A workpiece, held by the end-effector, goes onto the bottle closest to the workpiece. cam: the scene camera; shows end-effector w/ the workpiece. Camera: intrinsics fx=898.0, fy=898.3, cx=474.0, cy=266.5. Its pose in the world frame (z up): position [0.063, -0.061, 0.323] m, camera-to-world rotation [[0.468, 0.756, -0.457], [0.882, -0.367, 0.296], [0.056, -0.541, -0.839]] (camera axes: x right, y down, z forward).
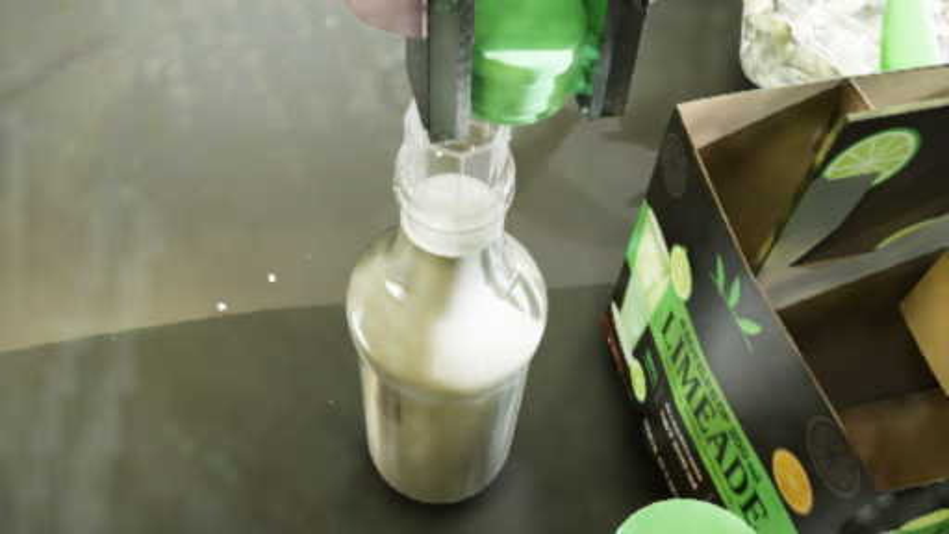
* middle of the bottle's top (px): (458, 117)
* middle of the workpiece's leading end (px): (507, 71)
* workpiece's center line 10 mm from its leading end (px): (513, 36)
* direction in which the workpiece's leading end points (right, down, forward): [-0.08, 0.44, 0.90]
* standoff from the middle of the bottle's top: 4.7 mm
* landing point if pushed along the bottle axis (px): (505, 89)
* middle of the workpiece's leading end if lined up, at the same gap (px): (459, 99)

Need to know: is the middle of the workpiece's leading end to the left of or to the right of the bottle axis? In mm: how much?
8.5 mm right

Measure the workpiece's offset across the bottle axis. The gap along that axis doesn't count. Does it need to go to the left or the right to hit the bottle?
left

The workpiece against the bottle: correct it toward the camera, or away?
toward the camera

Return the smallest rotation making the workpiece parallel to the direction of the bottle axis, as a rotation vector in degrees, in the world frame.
[-2, -7, 0]

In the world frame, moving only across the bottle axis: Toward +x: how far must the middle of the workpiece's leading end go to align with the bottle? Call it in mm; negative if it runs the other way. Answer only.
2.4

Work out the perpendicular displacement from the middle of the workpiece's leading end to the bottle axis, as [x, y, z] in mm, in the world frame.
[2.4, -11.6, 0.0]

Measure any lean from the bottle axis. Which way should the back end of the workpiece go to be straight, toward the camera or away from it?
Away from the camera, by 6.7°.
